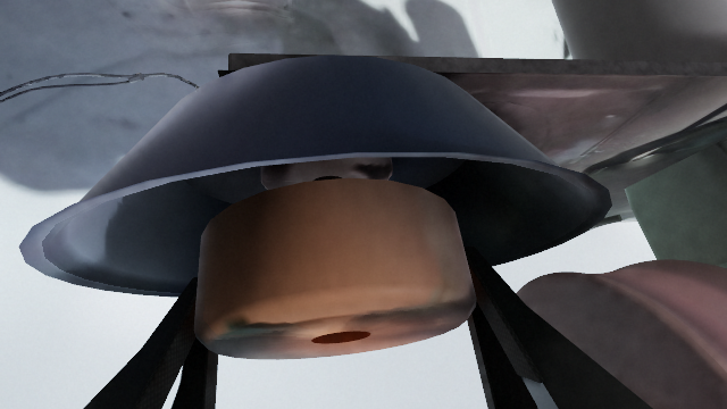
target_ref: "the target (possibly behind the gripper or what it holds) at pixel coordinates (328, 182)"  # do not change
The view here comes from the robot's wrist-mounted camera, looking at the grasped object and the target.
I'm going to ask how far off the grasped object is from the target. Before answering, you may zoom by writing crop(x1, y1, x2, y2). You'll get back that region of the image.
crop(160, 29, 540, 409)
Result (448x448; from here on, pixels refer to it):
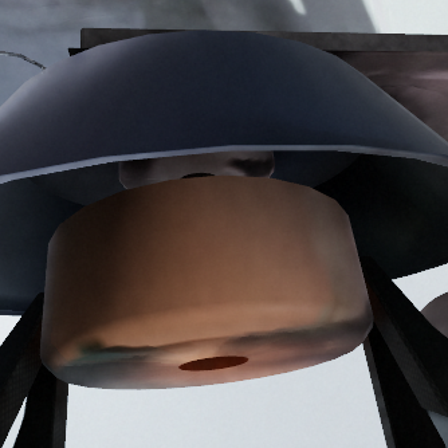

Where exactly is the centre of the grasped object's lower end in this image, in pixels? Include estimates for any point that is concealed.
(204, 252)

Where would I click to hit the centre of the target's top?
(198, 180)

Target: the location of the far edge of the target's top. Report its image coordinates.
(200, 205)

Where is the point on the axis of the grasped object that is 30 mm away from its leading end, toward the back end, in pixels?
(212, 349)

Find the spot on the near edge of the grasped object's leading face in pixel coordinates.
(197, 176)

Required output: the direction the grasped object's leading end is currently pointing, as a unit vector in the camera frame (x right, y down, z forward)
[-0.12, -0.88, 0.46]

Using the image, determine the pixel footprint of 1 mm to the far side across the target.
1.1

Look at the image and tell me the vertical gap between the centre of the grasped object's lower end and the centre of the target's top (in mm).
27 mm

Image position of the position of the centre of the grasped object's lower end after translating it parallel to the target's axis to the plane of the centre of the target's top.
(197, 173)

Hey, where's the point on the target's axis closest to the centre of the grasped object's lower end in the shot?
(204, 257)

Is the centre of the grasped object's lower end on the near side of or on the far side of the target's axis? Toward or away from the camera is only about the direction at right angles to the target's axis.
Near side

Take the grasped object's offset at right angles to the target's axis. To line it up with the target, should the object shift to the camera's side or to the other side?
the other side

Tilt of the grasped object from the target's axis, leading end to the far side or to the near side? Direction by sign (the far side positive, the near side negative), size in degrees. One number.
9
